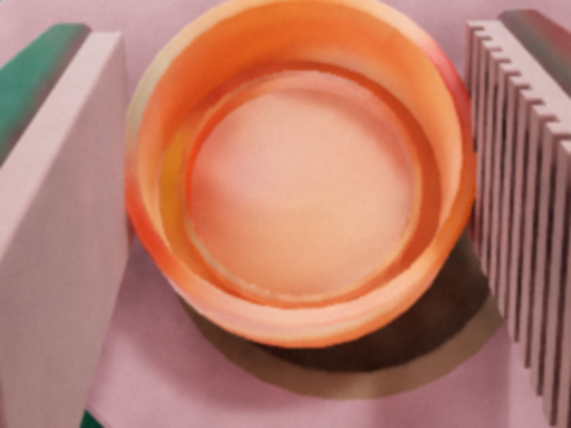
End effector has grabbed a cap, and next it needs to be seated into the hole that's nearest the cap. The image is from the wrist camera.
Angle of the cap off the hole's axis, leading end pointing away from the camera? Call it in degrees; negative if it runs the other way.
1.4
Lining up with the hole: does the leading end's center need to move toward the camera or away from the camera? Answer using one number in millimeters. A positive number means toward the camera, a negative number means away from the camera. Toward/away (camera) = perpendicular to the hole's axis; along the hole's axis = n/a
1.2
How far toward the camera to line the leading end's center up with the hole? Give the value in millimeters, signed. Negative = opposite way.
1.2
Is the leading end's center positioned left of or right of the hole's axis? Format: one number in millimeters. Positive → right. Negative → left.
-4.7
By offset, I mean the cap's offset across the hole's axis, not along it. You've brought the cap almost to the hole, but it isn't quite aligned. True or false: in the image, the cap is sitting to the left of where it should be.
True
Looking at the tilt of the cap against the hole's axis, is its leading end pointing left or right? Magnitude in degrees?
Left, 3.8°
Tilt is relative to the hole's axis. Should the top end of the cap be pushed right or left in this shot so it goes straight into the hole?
Left.
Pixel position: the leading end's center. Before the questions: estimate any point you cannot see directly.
x=299, y=194
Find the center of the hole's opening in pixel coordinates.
x=346, y=211
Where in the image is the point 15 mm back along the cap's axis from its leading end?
x=304, y=143
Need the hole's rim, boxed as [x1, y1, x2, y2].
[186, 66, 510, 371]
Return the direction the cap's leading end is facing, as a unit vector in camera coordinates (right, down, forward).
[0.00, 0.30, 0.95]
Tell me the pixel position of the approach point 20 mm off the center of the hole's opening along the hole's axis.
x=346, y=139
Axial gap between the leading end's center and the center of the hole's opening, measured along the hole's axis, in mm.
2.9 mm
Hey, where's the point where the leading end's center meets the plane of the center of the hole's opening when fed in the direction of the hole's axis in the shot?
x=300, y=204
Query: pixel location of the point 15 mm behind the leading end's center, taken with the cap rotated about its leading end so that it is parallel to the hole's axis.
x=293, y=140
